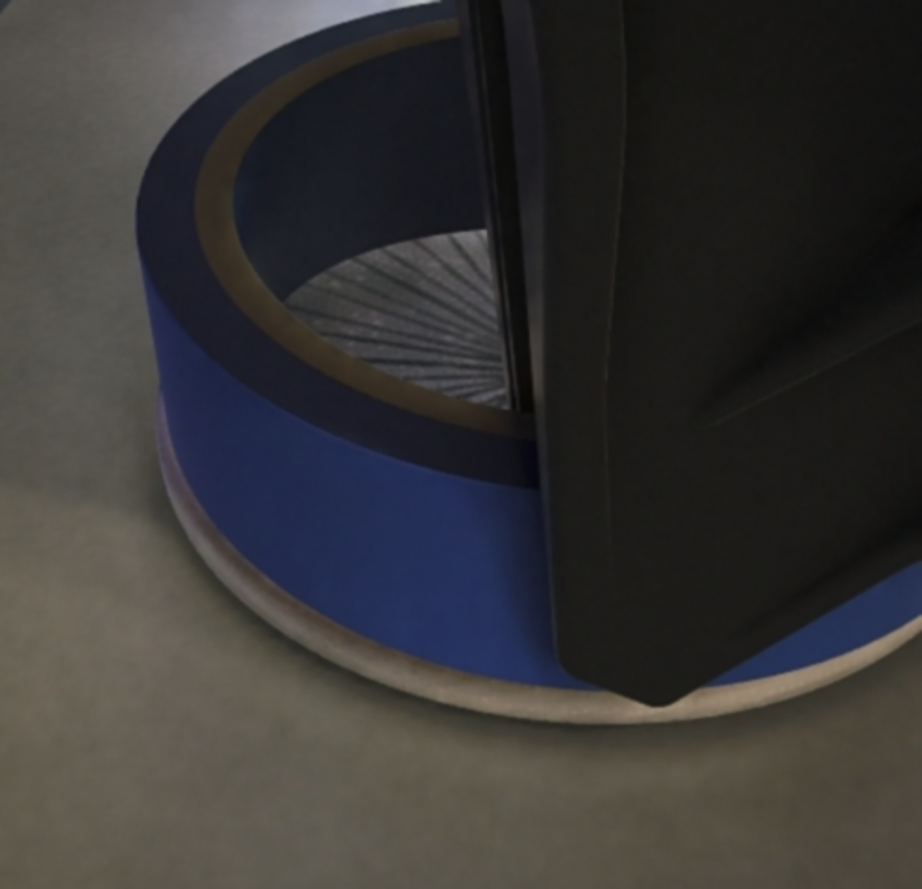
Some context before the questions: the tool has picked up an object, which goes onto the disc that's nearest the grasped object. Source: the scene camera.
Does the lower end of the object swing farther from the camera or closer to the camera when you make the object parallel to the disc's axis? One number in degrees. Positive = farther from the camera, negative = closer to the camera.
-1
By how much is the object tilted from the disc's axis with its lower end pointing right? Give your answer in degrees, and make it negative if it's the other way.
0
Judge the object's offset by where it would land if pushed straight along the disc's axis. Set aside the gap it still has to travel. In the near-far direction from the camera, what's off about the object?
It's too near the camera.
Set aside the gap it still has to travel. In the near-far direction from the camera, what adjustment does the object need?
Move it farther from the camera.
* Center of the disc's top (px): (566, 368)
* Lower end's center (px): (570, 360)
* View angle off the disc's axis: 53°
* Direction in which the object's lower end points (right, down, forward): [0.05, 0.76, 0.65]
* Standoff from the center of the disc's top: 8.0 mm
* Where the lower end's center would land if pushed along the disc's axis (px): (566, 413)
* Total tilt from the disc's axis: 1°
